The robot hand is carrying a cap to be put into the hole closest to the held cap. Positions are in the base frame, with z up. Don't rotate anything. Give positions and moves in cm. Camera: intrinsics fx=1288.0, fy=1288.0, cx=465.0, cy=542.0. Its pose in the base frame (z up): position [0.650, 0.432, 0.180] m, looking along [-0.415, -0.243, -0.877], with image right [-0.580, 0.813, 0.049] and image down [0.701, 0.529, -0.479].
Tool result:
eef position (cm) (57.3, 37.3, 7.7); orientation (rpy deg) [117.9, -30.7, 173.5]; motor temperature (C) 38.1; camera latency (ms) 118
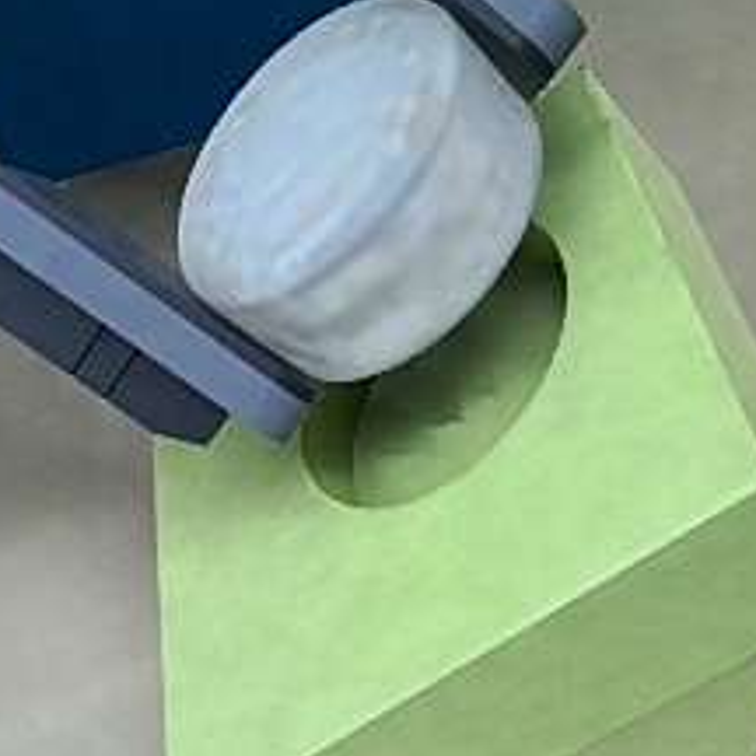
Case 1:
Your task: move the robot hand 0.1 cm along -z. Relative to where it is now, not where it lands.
(0.0, 0.0, -0.1)
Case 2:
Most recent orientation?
[117.9, -30.7, 173.5]
